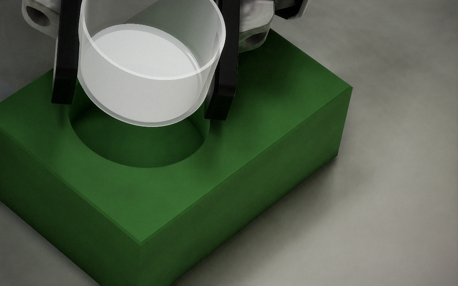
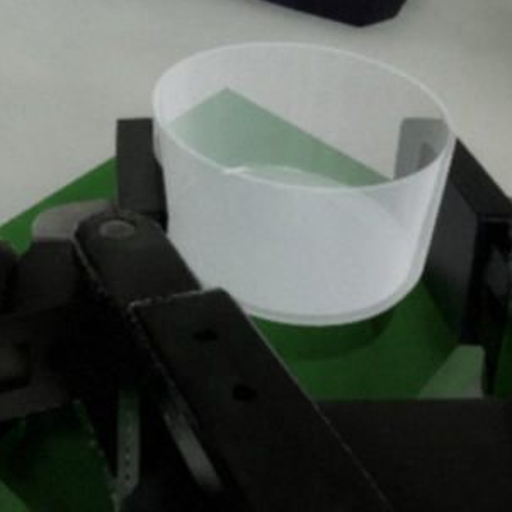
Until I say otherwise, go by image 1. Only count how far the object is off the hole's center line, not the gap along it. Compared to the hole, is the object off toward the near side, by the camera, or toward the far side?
Toward the far side, 6.9 mm.
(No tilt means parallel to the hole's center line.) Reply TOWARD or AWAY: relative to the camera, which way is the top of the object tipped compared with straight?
TOWARD
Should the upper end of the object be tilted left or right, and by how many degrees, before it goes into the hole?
Left, 5 degrees
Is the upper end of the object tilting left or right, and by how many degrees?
Right, 5 degrees
